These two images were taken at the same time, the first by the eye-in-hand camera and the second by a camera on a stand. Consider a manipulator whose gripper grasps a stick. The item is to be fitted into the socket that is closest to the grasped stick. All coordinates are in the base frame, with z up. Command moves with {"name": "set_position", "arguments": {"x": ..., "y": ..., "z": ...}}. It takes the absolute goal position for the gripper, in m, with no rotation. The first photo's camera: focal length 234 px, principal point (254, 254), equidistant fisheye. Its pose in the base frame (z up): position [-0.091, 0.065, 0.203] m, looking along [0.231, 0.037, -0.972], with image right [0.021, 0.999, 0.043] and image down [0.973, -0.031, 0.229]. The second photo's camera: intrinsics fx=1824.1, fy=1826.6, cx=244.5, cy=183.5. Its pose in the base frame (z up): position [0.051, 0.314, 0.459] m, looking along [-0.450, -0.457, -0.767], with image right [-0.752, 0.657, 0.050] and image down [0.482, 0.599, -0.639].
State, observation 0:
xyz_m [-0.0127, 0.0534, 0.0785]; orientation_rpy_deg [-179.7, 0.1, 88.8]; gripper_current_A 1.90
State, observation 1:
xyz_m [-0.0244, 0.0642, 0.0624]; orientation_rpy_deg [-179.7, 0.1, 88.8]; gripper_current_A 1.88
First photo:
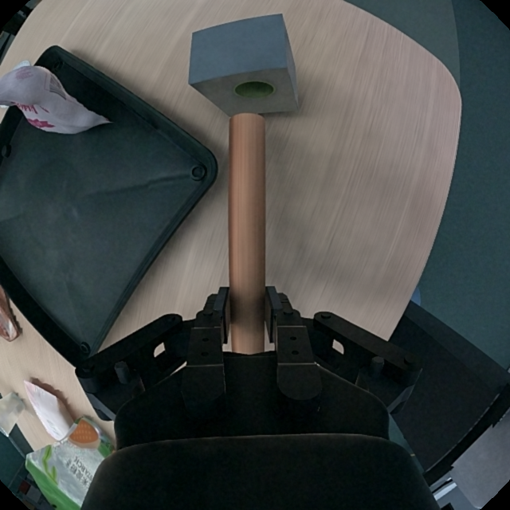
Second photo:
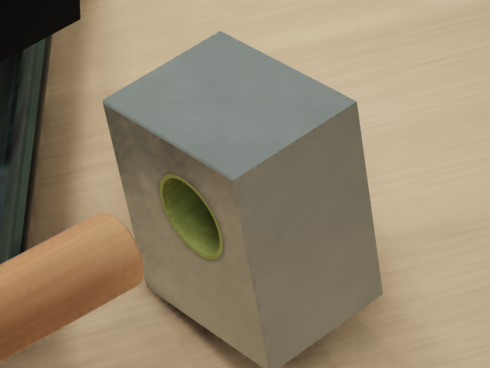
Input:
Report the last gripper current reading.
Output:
1.88 A
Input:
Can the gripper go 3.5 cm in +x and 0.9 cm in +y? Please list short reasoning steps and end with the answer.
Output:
Now at [-0.0244, 0.0642, 0.0624]
Move by [0.0350, 0.0090, 0.0000]
x: -0.0244 + 0.0350 = 0.0106
y: 0.0642 + 0.0090 = 0.0732
z: 0.0624 + 0.0000 = 0.0624
Final answer: {"name": "set_position", "arguments": {"x": 0.0106, "y": 0.0732, "z": 0.0624}}
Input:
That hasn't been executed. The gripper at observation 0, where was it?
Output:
[-0.0127, 0.0534, 0.0785]
